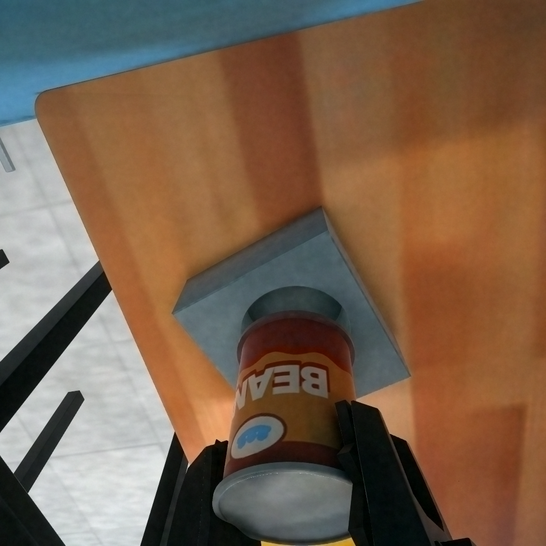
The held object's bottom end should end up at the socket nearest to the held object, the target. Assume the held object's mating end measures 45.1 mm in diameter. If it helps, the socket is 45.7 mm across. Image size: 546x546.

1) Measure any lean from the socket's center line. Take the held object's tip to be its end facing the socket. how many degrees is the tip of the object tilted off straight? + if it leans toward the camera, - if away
+10°

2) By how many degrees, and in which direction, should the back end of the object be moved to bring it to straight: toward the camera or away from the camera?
10°, toward the camera

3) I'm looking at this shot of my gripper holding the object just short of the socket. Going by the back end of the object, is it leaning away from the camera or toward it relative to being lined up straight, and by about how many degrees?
Away from the camera, 10°

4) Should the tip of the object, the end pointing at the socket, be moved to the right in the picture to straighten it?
No

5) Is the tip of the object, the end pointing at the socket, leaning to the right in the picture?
Yes
